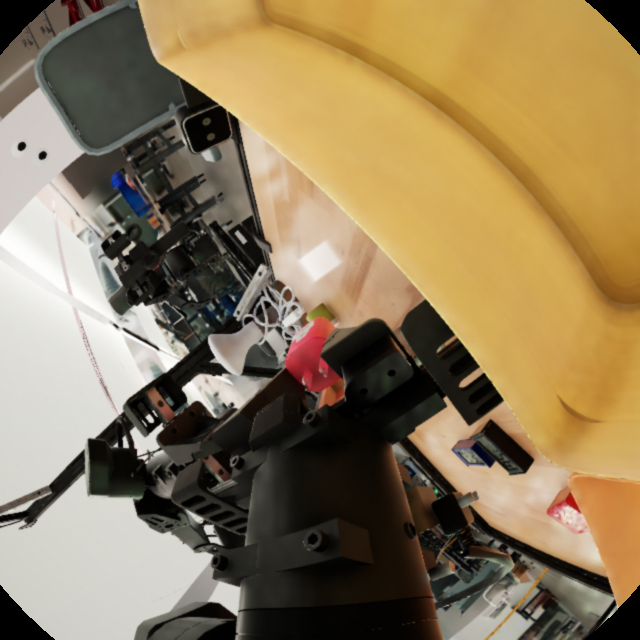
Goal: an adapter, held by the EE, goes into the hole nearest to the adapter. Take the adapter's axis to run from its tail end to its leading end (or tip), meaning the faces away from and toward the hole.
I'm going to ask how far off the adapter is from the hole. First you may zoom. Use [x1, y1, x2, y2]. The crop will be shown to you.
[260, 290, 400, 430]
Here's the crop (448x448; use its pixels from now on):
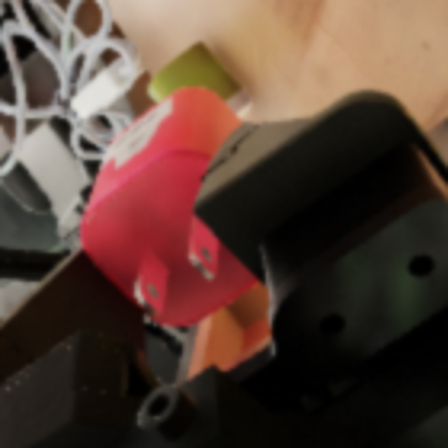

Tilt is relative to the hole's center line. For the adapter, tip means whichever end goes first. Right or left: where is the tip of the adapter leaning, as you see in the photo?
right

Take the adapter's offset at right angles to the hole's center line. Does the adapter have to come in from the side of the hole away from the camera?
Yes

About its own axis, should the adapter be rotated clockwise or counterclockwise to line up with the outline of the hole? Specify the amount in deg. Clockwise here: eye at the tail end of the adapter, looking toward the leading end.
counterclockwise, 1 deg

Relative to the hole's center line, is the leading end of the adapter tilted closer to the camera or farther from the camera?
farther

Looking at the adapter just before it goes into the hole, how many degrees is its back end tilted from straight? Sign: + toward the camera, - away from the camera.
+6°

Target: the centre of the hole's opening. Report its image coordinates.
(270, 294)

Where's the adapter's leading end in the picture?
(235, 255)

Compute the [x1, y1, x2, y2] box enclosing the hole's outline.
[199, 220, 339, 377]

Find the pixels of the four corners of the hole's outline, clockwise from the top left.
(215, 296), (332, 220), (339, 291), (199, 377)

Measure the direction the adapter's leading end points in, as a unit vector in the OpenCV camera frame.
[0.65, 0.73, 0.22]

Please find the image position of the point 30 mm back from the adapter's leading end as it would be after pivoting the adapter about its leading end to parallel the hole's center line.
(151, 147)

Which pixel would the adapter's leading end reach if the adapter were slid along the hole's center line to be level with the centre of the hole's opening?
(264, 291)

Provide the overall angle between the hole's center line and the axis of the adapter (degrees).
7 deg
